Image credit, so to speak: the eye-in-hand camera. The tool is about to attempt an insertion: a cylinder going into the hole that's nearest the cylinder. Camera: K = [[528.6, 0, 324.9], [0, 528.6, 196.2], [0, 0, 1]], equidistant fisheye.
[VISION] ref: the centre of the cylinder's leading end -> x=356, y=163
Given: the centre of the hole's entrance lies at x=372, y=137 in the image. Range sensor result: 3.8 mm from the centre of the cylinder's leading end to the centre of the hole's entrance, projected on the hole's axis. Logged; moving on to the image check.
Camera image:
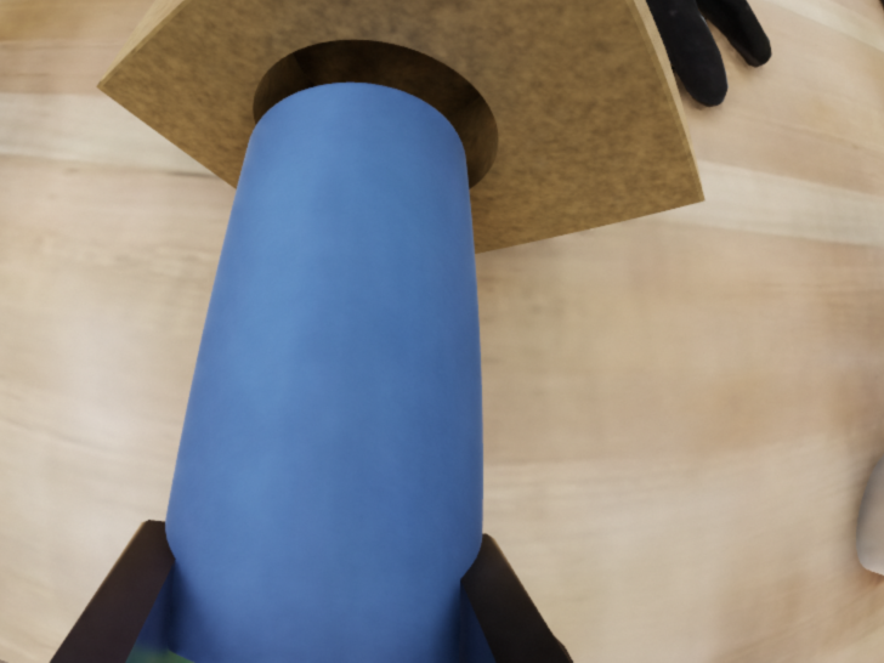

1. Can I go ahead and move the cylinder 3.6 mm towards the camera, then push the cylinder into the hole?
No. Tilt the cylinder's back end 7° left and 6° away from the camera, pivoting on its leading end. Then make that move, and guide it straight in.

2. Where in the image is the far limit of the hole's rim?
x=356, y=201

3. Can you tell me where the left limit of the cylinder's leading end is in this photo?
x=248, y=148

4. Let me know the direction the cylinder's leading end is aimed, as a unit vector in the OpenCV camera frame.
[0.09, -0.78, 0.62]

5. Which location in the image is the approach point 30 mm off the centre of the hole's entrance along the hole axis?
x=336, y=294

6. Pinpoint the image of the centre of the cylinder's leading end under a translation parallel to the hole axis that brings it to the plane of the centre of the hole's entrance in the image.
x=360, y=147
